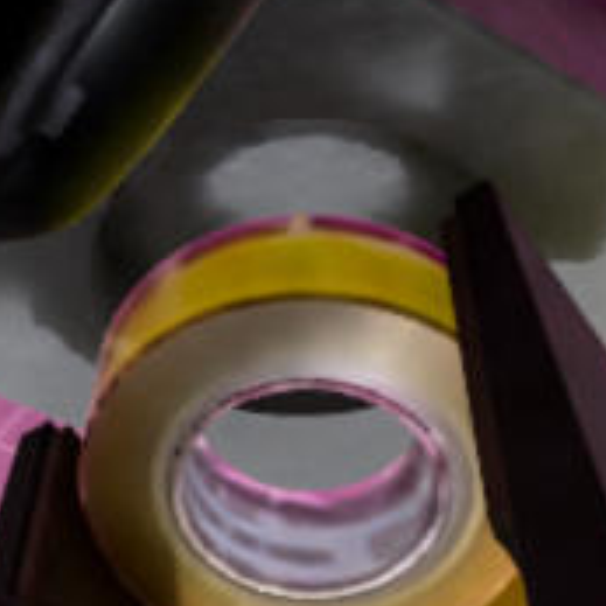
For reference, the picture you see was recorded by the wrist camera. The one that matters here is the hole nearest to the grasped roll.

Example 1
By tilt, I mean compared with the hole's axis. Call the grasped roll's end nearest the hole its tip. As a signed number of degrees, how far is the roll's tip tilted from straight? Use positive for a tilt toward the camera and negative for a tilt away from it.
-15°
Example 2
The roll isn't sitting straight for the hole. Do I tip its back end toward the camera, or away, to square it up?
Away
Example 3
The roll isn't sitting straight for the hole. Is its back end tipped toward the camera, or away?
Toward
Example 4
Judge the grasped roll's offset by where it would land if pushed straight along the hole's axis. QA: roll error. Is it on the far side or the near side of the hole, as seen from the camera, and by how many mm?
Far side, 4 mm
